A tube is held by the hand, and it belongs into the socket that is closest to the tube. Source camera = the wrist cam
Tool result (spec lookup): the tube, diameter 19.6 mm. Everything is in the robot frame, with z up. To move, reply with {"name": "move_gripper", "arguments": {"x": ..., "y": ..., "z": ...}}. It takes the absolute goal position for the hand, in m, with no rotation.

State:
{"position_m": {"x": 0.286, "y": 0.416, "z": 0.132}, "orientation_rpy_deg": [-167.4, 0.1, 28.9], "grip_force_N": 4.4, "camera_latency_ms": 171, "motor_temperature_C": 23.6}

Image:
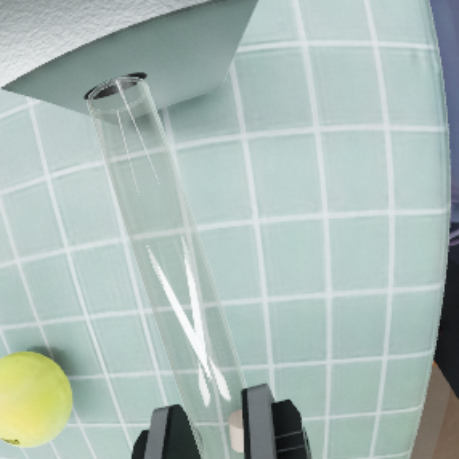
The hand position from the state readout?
{"x": 0.286, "y": 0.416, "z": 0.132}
